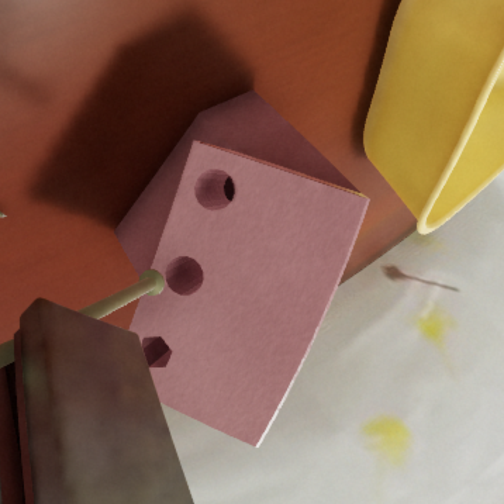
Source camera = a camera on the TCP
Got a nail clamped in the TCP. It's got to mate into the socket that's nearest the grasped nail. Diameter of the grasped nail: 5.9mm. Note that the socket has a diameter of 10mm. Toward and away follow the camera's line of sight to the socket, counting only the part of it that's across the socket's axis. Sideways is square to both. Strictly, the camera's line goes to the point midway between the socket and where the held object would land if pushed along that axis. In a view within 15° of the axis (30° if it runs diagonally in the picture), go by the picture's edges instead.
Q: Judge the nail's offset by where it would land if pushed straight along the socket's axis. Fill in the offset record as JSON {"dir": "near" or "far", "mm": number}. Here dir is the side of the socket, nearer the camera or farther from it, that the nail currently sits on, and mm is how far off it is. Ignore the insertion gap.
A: {"dir": "far", "mm": 2.0}

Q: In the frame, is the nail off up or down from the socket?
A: up

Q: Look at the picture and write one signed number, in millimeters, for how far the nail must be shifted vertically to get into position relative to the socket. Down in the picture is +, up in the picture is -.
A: +2.2 mm
